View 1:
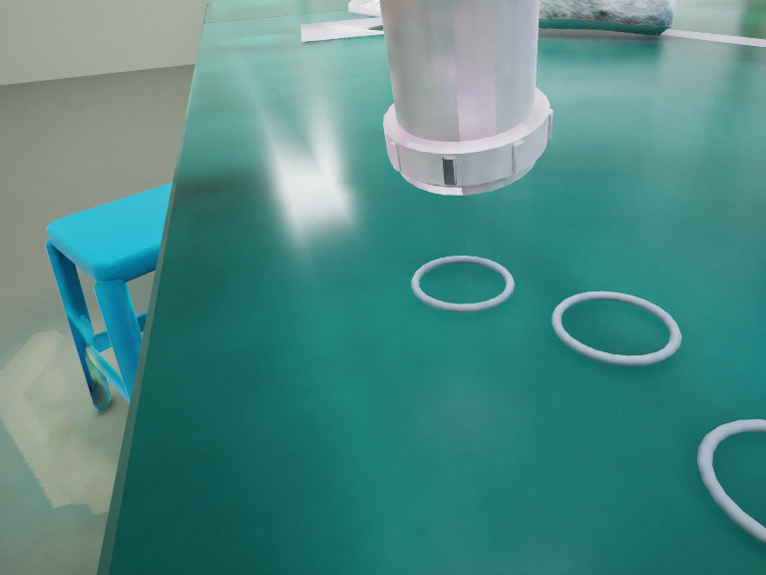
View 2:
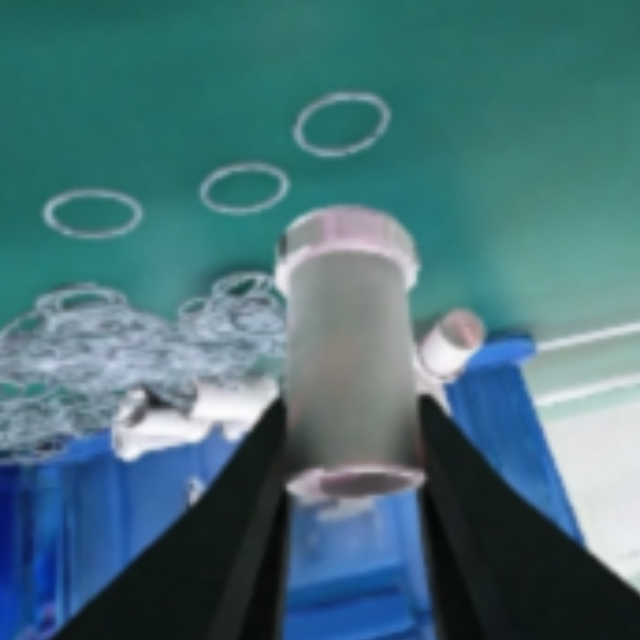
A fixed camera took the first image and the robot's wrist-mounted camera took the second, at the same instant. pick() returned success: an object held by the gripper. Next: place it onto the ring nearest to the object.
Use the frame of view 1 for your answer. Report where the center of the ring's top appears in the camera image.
(462, 279)

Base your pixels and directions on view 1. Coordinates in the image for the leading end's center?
(466, 158)

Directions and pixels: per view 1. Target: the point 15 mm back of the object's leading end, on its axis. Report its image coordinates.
(462, 82)

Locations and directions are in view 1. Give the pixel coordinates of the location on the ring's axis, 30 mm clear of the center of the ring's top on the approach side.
(464, 154)

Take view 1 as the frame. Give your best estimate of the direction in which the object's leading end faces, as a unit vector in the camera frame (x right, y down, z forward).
[0.15, 0.72, 0.68]

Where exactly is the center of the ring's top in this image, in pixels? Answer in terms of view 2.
(342, 127)

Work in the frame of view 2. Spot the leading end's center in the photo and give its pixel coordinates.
(344, 240)

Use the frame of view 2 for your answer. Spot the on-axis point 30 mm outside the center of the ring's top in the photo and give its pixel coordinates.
(369, 234)

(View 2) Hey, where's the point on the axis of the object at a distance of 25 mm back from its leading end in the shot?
(349, 346)

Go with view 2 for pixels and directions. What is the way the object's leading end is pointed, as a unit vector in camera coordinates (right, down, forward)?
[-0.04, -0.83, 0.56]

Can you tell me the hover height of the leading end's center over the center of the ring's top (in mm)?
31.3

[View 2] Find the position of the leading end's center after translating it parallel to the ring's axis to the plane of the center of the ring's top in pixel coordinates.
(317, 126)

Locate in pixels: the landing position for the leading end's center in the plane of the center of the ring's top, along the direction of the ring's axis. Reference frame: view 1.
(464, 294)

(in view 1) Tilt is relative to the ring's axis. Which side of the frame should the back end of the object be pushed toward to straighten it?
Right

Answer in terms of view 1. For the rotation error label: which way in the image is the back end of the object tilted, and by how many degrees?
Left, 3°

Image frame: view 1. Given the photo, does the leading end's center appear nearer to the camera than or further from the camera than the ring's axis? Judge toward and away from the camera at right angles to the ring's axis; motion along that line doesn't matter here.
nearer

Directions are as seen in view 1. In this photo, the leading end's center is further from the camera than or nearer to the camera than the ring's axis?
nearer

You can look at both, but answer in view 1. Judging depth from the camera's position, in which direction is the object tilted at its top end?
Toward the camera's position

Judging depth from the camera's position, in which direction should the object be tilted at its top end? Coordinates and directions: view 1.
Away from the camera's position

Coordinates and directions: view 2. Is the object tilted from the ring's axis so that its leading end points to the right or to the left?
right

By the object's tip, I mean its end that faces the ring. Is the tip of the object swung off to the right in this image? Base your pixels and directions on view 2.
Yes.
